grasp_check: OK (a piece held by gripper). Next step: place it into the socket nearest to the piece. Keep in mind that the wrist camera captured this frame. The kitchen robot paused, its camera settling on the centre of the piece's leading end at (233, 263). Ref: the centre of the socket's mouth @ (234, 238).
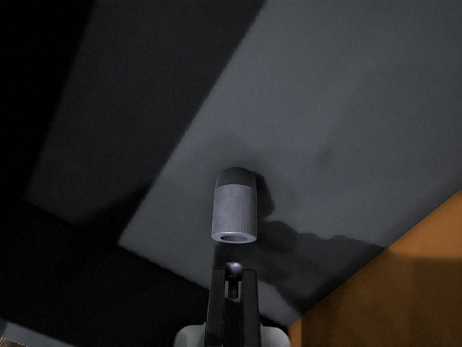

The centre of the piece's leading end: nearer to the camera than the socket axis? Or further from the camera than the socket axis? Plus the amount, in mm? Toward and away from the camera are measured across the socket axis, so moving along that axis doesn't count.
Unclear from this view: probably between 2 mm nearer and 8 mm further. I'd look again from closer, or from another side.

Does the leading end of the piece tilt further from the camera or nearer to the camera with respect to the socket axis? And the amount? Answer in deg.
Further, 3°
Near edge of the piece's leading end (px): (233, 261)
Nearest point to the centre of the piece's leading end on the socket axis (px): (233, 263)
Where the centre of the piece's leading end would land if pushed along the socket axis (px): (234, 239)
